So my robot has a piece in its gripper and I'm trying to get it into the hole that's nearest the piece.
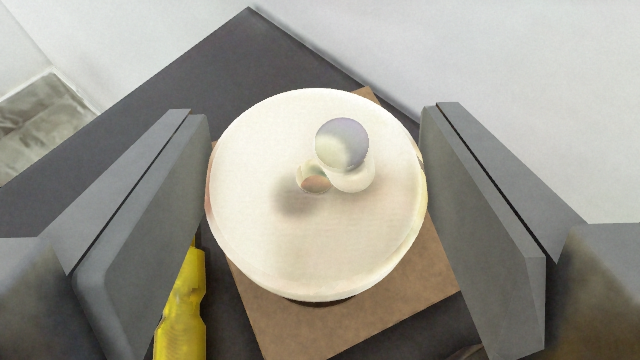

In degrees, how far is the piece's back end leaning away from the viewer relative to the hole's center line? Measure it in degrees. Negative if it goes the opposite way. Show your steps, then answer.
Leading end at [316, 200]
20 mm back along its center line: [314, 155]
If it were straight, that would be at [320, 153]
The difference has a component of 2.1 px toward the viewer
At about 5.41 px/mm, that's 2.1 / 5.41 = 0.4 mm
Its back end leans asin(0.4 / 20) = 1° that way, so its leading end points away from the viewer
=> -1

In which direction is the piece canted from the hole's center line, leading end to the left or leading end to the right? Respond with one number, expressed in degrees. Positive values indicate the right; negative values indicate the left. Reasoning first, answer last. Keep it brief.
Leading end at [316, 200]
20 mm back along its center line: [314, 155]
If it were straight, that would be at [320, 153]
The difference has a component of 6.4 px to the left
At about 6.17 px/mm, that's 6.4 / 6.17 = 1.0 mm
Its back end leans asin(1.0 / 20) = 3° that way, so its leading end points to the right
=> 3

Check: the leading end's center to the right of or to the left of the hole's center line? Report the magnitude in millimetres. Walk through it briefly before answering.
Leading end at [316, 200], hole at [317, 241]
Gap along the axis ≈ 53.4 mm
Pushed straight in, it lands at [311, 262]
Its miss has a component of 4.3 px to the left
Scale that way ≈ 3.0 px/mm
Offset = 4.3 / 3.0 = 1.4 mm
=> left, 1.4 mm

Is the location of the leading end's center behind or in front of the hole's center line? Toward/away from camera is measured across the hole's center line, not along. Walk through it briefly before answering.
Leading end at [316, 200], hole at [317, 241]
Gap along the axis ≈ 53.4 mm
Pushed straight in, it lands at [311, 262]
Its miss has a component of 20.9 px toward the viewer
Scale that way ≈ 2.95 px/mm
Offset = 20.9 / 2.95 = 7.1 mm
=> in front
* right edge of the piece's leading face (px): [415, 209]
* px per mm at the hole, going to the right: 3.0
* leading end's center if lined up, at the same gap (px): [326, 171]
